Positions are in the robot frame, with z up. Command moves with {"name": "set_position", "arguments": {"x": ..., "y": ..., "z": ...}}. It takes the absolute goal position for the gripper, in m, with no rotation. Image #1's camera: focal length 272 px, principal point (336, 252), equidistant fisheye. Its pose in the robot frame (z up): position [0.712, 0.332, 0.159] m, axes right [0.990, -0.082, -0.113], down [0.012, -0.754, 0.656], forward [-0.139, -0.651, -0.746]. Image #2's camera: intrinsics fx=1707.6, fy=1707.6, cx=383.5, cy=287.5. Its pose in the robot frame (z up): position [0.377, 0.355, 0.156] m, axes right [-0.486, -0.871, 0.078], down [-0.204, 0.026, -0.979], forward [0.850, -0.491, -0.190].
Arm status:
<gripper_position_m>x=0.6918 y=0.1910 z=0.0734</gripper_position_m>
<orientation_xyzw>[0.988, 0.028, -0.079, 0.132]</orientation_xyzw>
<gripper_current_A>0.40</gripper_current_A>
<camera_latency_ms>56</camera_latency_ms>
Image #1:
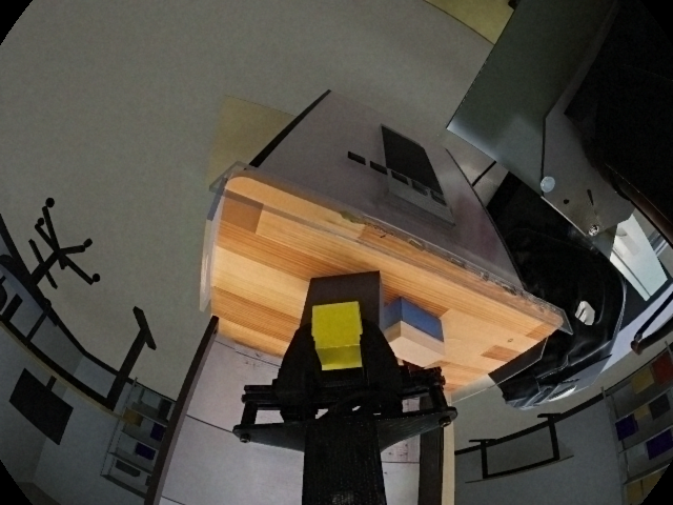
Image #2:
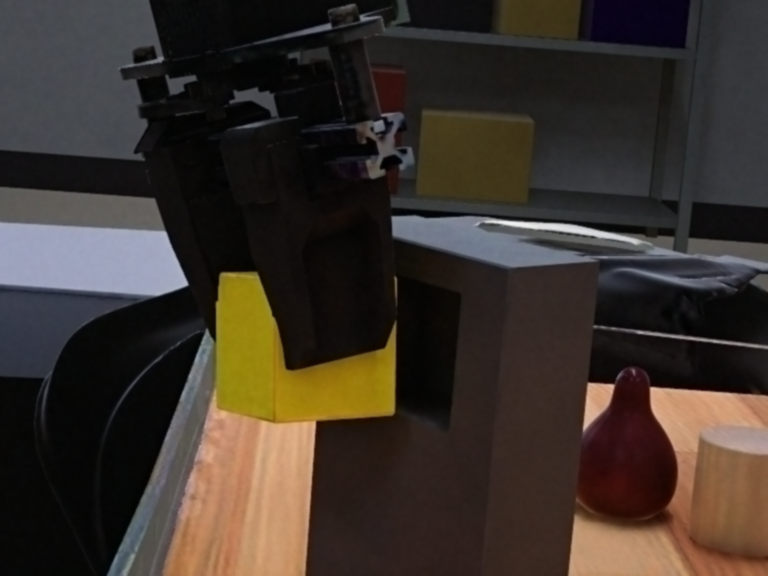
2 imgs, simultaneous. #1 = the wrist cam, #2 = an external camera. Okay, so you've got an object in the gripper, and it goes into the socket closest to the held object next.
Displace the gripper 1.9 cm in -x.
{"name": "set_position", "arguments": {"x": 0.6728, "y": 0.1910, "z": 0.0734}}
